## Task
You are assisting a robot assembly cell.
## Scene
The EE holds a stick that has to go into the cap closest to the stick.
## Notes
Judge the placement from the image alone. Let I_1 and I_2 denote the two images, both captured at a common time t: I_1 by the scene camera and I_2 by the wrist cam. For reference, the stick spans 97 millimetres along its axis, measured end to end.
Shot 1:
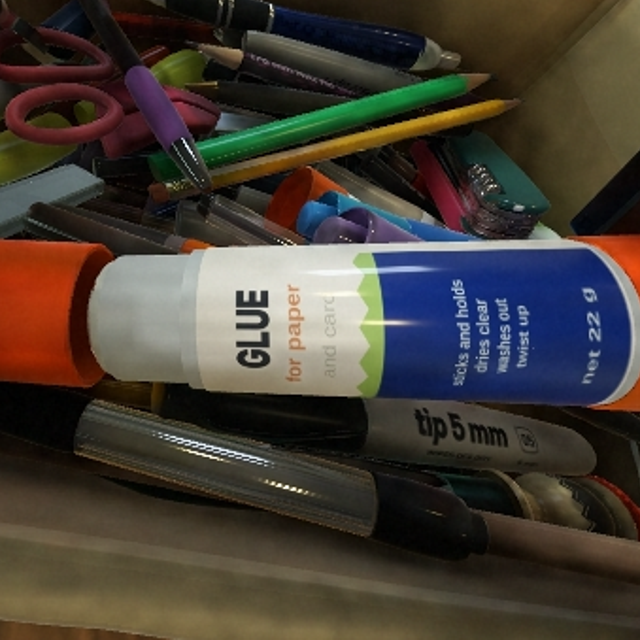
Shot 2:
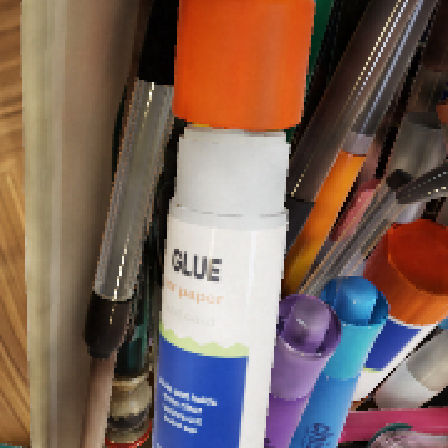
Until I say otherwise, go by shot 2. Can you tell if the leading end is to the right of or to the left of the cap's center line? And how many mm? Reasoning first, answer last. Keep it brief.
Leading end at (235, 126), cap at (236, 116)
Gap along the axis ≈ 2.4 mm
Pushed straight in, it lands at (236, 115)
Its miss has a component of 0.1 px to the right
Scale that way ≈ 4.66 px/mm
Offset = 0.1 / 4.66 = 0.0 mm
Final answer: 0.0 mm
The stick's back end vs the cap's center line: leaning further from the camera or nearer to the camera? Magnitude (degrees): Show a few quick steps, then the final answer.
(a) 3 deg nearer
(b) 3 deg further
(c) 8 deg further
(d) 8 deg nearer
Leading end at (235, 126)
50 mm back along its center line: (218, 344)
If it were straight, that would be at (218, 331)
The difference has a component of 14.4 px nearer to the camera
At about 2.12 px/mm, that's 14.4 / 2.12 = 6.8 mm
Its back end leans asin(6.8 / 50) = 8° that way, so its leading end points further from the camera
Final answer: d
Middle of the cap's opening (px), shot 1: (99, 313)
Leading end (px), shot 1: (113, 316)
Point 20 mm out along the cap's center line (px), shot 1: (200, 317)
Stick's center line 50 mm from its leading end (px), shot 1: (378, 311)
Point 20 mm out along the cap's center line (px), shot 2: (228, 205)
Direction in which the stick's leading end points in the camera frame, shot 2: [0.06, -0.98, -0.17]
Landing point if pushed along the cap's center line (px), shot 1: (101, 316)
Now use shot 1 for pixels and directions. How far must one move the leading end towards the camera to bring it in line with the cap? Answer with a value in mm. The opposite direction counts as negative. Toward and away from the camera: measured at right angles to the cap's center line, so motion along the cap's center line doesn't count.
1.4
